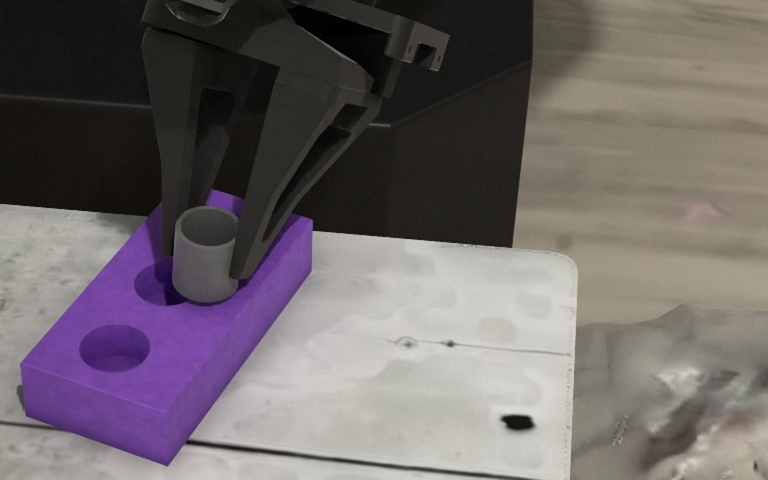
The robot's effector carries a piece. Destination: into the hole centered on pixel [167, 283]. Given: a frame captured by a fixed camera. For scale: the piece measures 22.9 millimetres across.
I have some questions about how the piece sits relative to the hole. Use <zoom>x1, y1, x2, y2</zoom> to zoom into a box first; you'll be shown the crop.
<zoom>90, 180, 310, 400</zoom>
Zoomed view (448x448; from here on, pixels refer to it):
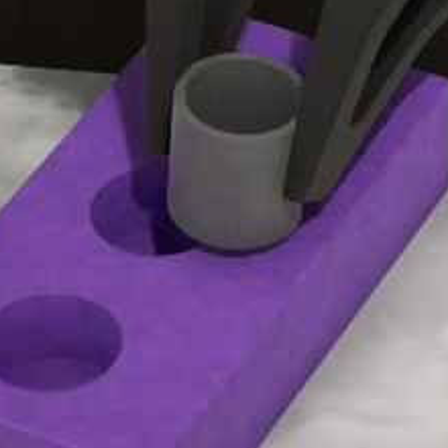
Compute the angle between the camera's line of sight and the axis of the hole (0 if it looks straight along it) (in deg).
50
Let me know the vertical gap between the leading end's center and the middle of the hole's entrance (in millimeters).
3
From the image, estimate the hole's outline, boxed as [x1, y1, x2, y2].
[89, 166, 227, 255]
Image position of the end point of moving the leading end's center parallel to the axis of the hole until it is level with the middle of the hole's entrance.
(235, 218)
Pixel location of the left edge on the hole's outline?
(89, 213)
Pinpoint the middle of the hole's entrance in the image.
(158, 210)
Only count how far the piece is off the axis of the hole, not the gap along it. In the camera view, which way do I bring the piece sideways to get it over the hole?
To the left
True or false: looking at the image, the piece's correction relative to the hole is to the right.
False
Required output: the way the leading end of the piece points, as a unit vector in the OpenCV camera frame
[-0.12, 0.76, 0.64]
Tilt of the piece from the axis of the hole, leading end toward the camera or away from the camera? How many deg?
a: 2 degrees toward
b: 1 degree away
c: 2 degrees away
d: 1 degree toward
c
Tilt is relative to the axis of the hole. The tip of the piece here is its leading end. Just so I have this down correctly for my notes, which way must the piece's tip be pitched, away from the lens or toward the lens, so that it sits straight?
Toward
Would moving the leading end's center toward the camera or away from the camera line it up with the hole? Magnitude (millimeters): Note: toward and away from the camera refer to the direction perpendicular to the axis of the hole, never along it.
3 mm away
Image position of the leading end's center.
(234, 203)
